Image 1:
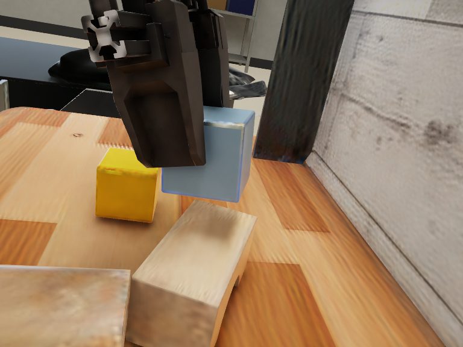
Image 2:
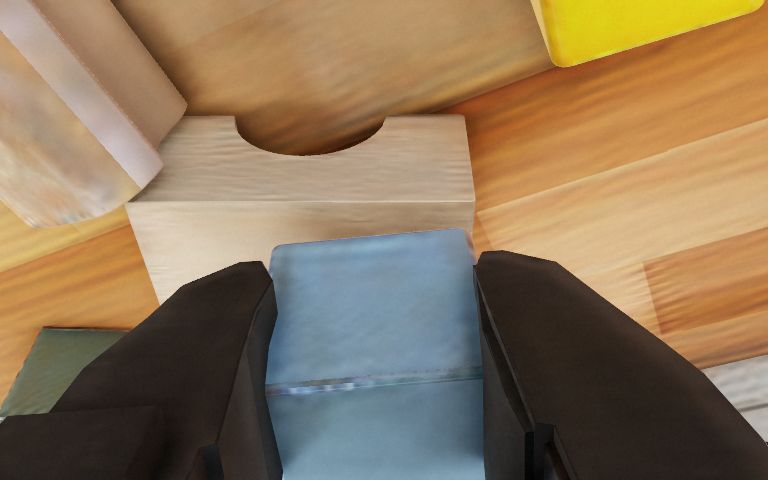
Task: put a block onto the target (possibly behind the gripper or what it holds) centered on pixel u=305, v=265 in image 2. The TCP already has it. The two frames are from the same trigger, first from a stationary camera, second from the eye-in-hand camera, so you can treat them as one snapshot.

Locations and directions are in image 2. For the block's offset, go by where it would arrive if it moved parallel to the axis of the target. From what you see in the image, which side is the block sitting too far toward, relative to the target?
The right

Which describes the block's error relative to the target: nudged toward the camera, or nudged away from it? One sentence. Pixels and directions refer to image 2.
It's nudged toward the camera.

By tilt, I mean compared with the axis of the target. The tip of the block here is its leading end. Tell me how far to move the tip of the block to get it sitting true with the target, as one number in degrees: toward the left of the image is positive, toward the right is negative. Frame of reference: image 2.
-2°

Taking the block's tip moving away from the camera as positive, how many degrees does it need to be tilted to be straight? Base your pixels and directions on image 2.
-7°

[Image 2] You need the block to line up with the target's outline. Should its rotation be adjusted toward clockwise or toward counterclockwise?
It should be adjusted toward clockwise.

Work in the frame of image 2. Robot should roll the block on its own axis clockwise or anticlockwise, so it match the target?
clockwise

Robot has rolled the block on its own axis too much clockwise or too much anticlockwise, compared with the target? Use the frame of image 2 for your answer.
anticlockwise
